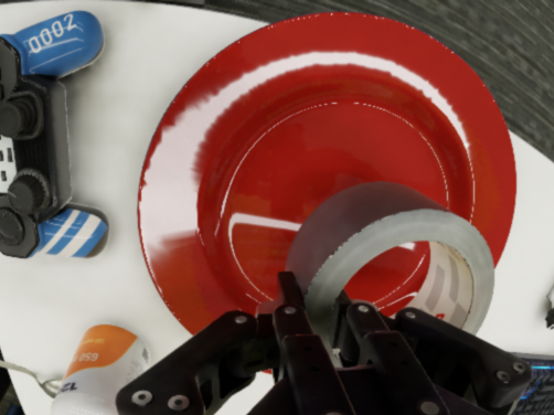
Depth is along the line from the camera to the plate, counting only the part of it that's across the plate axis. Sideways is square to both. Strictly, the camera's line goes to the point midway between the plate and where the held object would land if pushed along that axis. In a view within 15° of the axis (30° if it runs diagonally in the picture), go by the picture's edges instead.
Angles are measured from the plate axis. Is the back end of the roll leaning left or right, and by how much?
Right, 3°
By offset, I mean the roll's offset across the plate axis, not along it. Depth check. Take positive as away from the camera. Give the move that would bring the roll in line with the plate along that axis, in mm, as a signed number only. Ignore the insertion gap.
-10.5
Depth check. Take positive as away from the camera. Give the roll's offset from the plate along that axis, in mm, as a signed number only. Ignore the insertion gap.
+10.5
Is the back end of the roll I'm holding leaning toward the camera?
Yes.
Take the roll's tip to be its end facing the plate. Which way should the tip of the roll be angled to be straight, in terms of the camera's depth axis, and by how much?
Toward the camera, 4°
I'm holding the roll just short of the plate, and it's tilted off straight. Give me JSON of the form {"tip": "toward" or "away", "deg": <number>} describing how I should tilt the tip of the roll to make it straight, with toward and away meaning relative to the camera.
{"tip": "toward", "deg": 4}
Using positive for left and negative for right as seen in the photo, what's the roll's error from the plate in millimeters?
-1.3 mm
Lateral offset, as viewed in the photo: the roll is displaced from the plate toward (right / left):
Right
